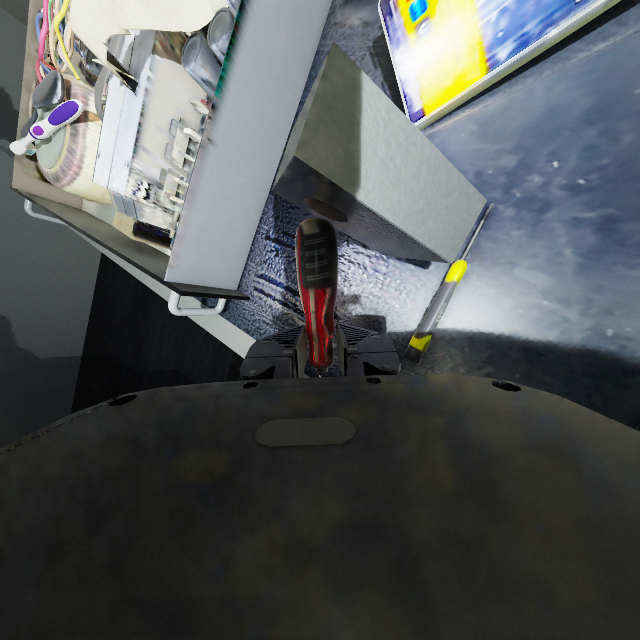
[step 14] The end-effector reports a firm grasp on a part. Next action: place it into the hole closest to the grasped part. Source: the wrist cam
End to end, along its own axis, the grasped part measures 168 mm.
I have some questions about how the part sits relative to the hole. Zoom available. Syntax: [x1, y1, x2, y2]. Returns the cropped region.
[200, 150, 420, 370]
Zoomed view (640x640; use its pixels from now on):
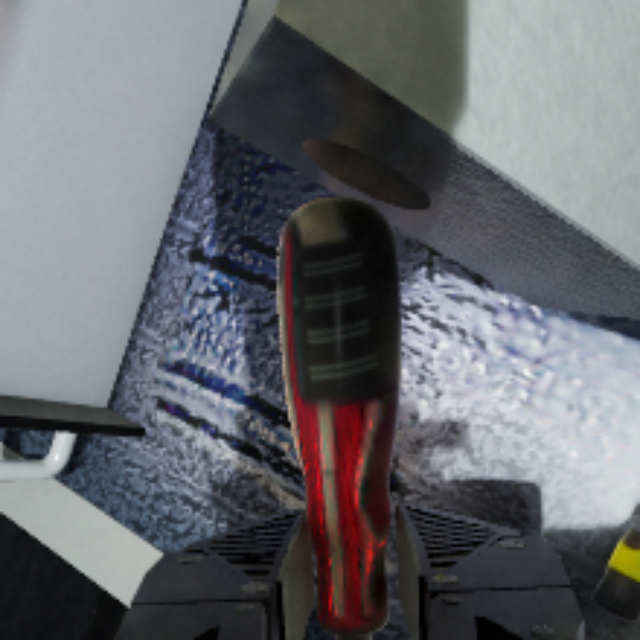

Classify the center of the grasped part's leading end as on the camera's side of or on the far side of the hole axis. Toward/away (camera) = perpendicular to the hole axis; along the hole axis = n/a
Far side
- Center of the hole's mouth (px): [367, 177]

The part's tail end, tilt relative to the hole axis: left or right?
Right

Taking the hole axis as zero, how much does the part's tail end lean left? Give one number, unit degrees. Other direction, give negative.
-26
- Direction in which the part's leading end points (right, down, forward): [-0.05, -0.98, -0.21]
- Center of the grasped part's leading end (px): [335, 198]
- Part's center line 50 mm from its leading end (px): [344, 398]
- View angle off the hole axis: 76°
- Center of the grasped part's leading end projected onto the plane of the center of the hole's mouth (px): [343, 176]

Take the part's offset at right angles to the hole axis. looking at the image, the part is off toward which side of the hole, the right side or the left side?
the left side

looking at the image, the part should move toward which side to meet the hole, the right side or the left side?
the right side
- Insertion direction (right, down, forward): [0.39, -0.90, -0.21]

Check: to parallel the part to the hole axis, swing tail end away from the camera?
Yes
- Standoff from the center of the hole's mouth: 5.6 mm
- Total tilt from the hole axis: 26°
